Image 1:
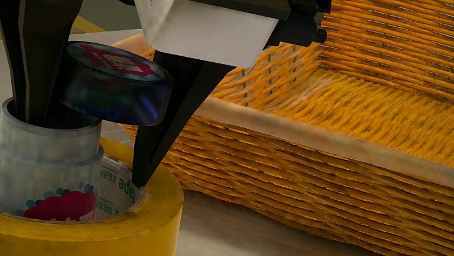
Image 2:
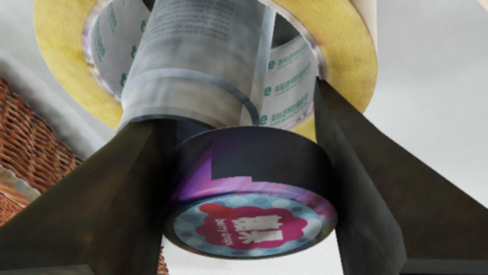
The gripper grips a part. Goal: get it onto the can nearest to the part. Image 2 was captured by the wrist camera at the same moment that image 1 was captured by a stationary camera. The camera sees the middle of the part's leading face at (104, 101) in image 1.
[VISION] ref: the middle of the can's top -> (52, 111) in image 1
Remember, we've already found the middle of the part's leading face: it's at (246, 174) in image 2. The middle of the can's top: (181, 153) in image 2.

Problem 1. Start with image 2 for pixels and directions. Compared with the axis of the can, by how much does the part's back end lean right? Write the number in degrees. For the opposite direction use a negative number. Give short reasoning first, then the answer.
Leading end at (246, 174)
10 mm back along its center line: (247, 205)
If it were straight, that would be at (241, 205)
The difference has a component of 5.4 px right
At about 3.55 px/mm, that's 5.4 / 3.55 = 1.5 mm
Its back end leans asin(1.5 / 10) = 9° that way, so its leading end points left
Answer: 9
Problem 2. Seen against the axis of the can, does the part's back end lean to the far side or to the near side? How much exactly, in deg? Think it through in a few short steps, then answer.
Leading end at (246, 174)
10 mm back along its center line: (247, 205)
If it were straight, that would be at (241, 205)
The difference has a component of 0.8 px to the near side
At about 1.54 px/mm, that's 0.8 / 1.54 = 0.5 mm
Its back end leans asin(0.5 / 10) = 3° that way, so its leading end points to the far side
Answer: near side, 3 degrees
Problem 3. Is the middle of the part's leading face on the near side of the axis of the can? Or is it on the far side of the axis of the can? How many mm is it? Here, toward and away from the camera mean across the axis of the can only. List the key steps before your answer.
Image 2: leading end at (246, 174), can at (181, 153)
Image 1: leading end at (104, 101), can at (52, 111)
Let g be the gap along the axis, d the offset away from image 2's camera, and s the offset to the right in image 2
s ≈ 20.3 mm
In image 2 it looks 1.5 mm out along the axis: 0.87 g + 0.49 d - 0.04 s = 1.5
In image 1 it looks 6.3 mm out along the axis: 0.93 g - 0.36 d + 0.04 s = 6.3
Solving: g = 4.6 mm, d = -3.4 mm
Answer: near side, 3.4 mm
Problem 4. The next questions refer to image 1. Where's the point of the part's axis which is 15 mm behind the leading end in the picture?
(114, 66)
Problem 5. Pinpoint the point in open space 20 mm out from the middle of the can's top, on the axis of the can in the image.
(58, 64)
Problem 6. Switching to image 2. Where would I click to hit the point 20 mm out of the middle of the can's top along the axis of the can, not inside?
(165, 214)
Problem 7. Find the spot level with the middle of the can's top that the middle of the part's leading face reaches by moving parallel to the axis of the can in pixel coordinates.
(248, 161)
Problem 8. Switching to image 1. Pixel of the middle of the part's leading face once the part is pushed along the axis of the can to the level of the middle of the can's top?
(102, 112)
